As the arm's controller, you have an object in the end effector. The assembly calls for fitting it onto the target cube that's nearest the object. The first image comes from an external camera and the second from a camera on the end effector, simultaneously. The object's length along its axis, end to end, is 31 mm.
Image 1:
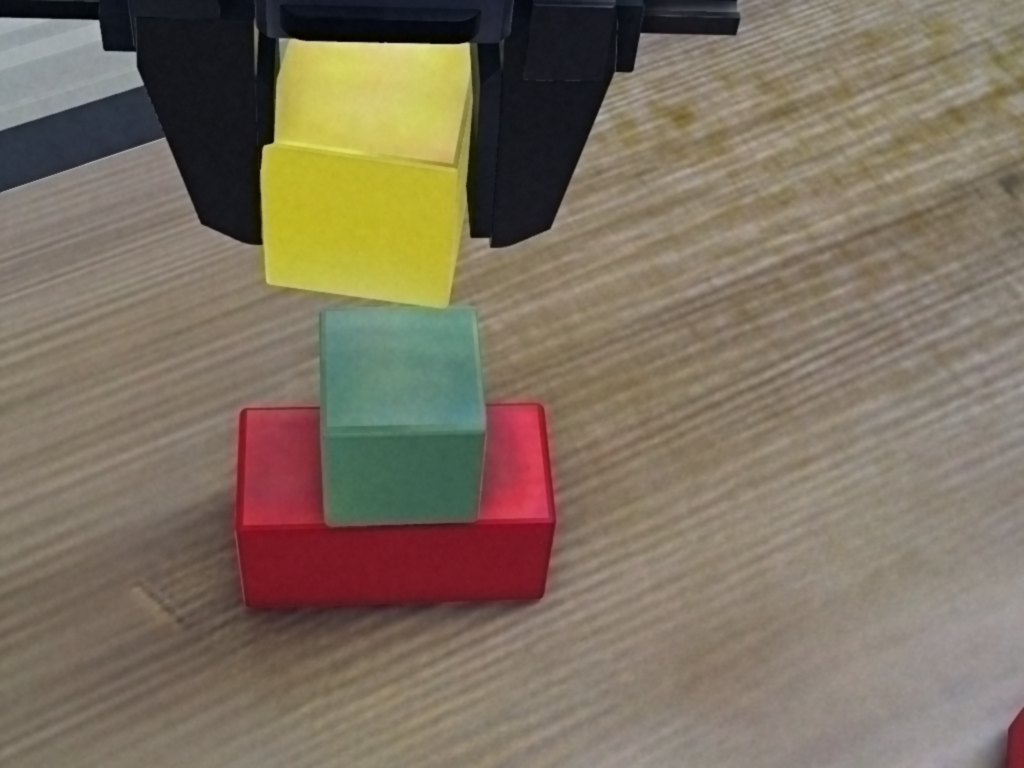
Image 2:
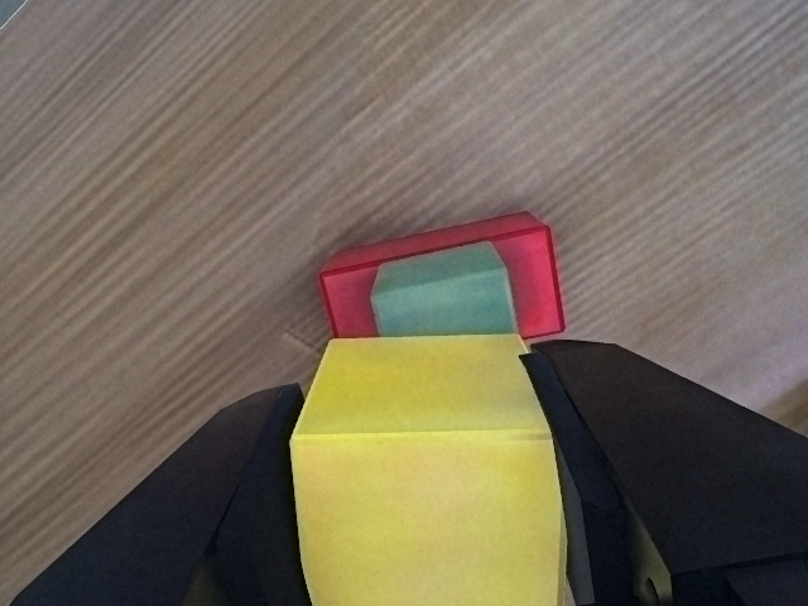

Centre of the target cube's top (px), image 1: x=401, y=365
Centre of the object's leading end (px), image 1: x=371, y=232
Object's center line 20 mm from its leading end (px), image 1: x=373, y=141
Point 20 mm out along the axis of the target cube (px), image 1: x=403, y=291
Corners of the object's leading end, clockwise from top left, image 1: x=300, y=158, x=470, y=182, x=447, y=311, x=264, y=286
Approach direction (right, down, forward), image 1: [-0.07, 0.61, 0.79]
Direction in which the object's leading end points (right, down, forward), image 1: [-0.09, 0.61, 0.79]
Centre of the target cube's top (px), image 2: x=451, y=346
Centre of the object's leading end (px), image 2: x=426, y=421
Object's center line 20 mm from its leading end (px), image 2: x=430, y=497
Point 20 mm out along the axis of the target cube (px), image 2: x=456, y=385
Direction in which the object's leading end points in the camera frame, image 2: [0.01, -0.28, 0.96]
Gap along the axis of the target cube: 33.4 mm
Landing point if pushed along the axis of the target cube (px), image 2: x=425, y=346
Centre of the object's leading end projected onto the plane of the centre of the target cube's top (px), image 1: x=371, y=361
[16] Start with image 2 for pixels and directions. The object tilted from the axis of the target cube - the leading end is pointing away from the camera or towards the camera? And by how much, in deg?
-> 0 degrees
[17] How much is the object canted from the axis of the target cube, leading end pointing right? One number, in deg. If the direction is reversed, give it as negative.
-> -1
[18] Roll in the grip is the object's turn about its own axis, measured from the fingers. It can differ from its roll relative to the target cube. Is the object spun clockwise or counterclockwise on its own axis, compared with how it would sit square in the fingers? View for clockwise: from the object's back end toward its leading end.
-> Clockwise
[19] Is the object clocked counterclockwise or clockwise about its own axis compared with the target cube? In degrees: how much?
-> 11 degrees clockwise
